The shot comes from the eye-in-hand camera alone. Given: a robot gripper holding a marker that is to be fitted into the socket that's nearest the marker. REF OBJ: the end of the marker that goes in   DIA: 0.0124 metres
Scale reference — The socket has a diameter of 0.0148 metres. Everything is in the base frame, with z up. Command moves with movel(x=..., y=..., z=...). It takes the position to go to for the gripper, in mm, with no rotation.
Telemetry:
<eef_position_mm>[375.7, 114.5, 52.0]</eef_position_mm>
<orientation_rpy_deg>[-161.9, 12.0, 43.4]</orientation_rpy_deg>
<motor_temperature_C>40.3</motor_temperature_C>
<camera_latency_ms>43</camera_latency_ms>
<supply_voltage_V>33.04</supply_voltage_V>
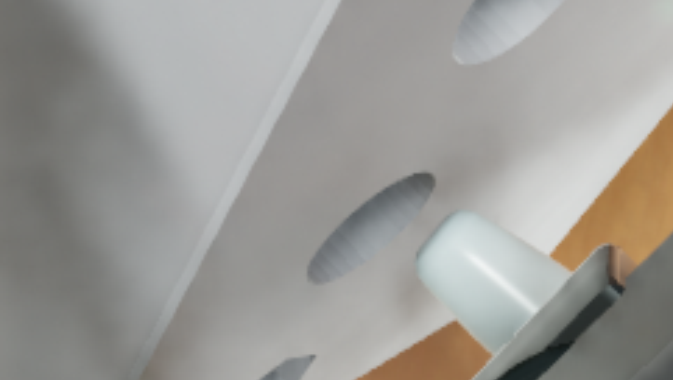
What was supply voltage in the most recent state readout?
33.04 V
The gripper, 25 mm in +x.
movel(x=400.7, y=114.5, z=52.0)
